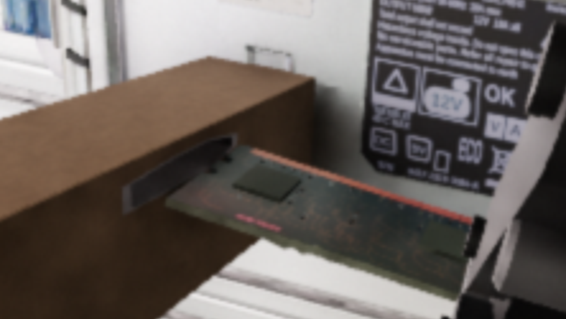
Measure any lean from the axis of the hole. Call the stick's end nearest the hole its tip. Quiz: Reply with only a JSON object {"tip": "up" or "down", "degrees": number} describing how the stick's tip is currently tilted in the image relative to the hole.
{"tip": "up", "degrees": 5}
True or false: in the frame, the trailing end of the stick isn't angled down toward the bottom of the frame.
False
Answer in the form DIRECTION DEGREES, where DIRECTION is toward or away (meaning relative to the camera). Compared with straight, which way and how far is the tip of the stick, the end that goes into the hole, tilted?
toward 9
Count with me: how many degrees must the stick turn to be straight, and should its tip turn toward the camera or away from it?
9 degrees, away from the camera.
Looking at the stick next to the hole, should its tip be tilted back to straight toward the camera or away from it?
Its tip should be tilted back away from the camera.
